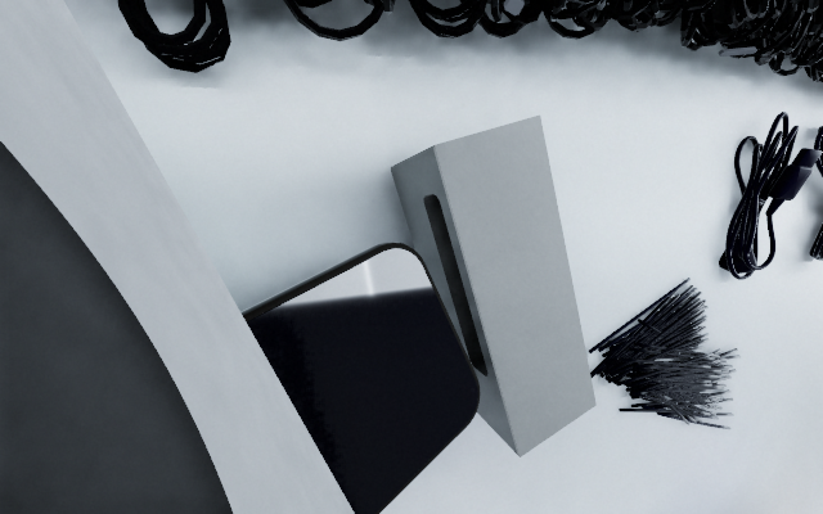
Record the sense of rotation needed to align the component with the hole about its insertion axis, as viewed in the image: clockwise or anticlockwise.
clockwise
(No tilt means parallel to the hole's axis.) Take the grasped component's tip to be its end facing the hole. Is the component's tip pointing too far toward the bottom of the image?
No
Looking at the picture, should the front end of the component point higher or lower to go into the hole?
lower
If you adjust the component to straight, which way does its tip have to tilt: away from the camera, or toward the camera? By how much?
Toward the camera, 10 degrees
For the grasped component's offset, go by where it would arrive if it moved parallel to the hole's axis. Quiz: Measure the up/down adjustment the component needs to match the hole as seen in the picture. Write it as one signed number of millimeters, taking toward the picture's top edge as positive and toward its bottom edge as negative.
+8.4 mm
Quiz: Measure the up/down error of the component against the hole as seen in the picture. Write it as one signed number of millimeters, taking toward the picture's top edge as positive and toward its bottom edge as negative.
-8.4 mm
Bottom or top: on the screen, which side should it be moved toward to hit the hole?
top
